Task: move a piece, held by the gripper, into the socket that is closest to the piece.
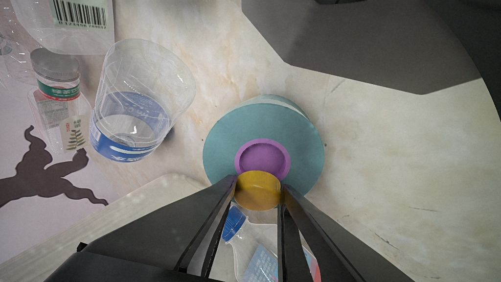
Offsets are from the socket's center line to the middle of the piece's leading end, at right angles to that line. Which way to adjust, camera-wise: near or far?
Near.

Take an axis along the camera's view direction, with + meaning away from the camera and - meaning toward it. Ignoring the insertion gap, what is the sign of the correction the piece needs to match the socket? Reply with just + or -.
-

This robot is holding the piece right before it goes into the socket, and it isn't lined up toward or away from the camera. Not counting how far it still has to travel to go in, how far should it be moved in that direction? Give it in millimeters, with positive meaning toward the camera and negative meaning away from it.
+13 mm

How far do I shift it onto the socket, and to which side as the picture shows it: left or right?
3 mm to the right

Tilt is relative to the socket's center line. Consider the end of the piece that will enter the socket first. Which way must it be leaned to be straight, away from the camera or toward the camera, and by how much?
Away from the camera, 16.3°
